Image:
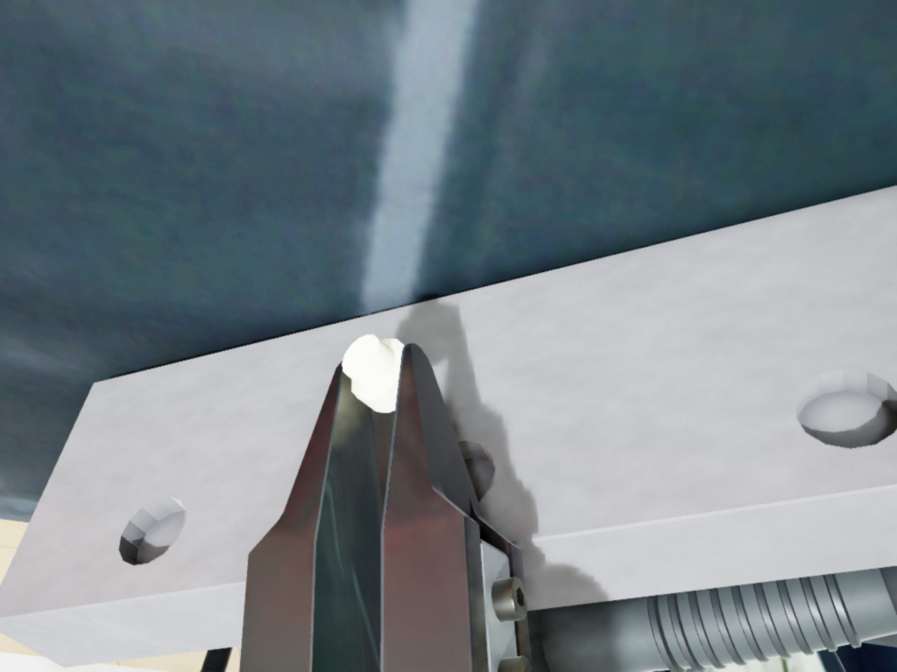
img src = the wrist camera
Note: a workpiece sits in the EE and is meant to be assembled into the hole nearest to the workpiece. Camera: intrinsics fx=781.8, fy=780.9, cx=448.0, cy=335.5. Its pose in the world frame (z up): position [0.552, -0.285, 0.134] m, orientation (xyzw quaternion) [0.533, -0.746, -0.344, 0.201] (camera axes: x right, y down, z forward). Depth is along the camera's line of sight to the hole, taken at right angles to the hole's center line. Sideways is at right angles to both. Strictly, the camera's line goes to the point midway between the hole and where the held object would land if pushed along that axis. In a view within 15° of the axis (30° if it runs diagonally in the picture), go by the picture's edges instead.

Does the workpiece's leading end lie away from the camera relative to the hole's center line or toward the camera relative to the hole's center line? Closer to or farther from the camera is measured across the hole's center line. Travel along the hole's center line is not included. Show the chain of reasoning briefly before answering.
Leading end at (397, 384), hole at (454, 476)
Gap along the axis ≈ 23.0 mm
Pushed straight in, it lands at (444, 458)
Its miss has a component of 20.6 px away from the camera
Scale that way ≈ 4.09 px/mm
Offset = 20.6 / 4.09 = 5.0 mm
Final answer: Away
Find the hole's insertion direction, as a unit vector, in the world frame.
[-1.00, 0.00, 0.00]
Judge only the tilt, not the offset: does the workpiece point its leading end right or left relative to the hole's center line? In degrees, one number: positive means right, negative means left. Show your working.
Leading end at (397, 384)
10 mm back along its center line: (360, 355)
If it were straight, that would be at (373, 346)
The difference has a component of 15.5 px left
At about 6.13 px/mm, that's 15.5 / 6.13 = 2.5 mm
Its back end leans asin(2.5 / 10) = 14° that way, so its leading end points right
Final answer: +14
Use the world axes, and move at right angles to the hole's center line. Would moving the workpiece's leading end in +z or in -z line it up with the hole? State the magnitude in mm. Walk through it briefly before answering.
Move right ≈ -0.4 mm, along [0.00, -0.86, -0.51]
Move away from the camera ≈ -5.0 mm, along [0.00, 0.51, -0.86]
z: -0.4 × -0.51 + -5.0 × -0.86 = 4.5 mm
Final answer: +z, 4.5 mm
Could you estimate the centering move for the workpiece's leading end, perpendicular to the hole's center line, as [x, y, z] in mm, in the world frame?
[0.0, -2.3, 4.5]
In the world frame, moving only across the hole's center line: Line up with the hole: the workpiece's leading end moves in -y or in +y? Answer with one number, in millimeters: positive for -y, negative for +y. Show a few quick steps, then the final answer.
Move right ≈ -0.4 mm, along [0.00, -0.86, -0.51]
Move away from the camera ≈ -5.0 mm, along [0.00, 0.51, -0.86]
y: -0.4 × -0.86 + -5.0 × 0.51 = -2.2 mm
Final answer: +2.2
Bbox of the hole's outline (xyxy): [414, 440, 495, 514]
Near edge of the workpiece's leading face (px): (410, 404)
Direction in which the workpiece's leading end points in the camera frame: [0.57, 0.52, 0.64]
